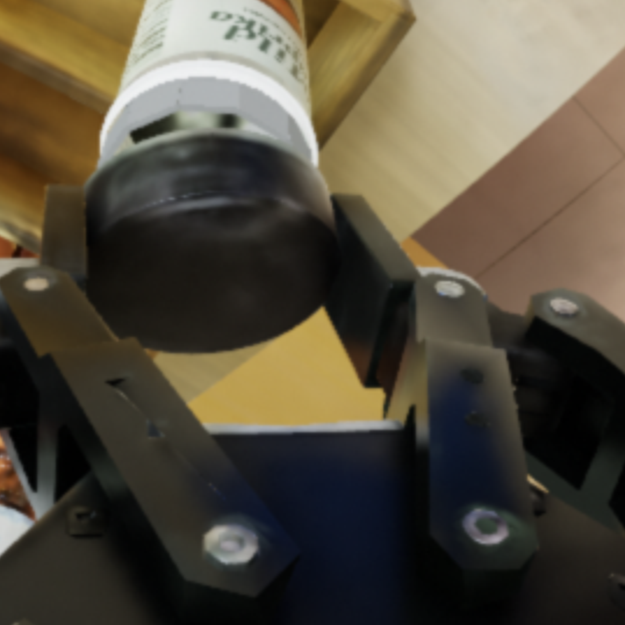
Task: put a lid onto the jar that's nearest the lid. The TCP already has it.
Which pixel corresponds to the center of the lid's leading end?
(202, 220)

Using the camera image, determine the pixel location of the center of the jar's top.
(203, 199)

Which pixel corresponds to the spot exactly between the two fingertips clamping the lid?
(200, 228)

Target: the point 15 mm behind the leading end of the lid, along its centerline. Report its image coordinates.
(208, 281)

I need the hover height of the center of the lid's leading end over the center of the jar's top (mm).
7 mm

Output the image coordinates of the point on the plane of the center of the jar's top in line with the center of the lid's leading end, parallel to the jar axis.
(204, 198)

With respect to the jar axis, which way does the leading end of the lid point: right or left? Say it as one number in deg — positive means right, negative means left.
-10

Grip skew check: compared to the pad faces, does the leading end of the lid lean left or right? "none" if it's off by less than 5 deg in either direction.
none

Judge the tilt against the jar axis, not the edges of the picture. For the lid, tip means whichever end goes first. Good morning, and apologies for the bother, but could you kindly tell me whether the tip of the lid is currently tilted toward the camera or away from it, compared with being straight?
Toward
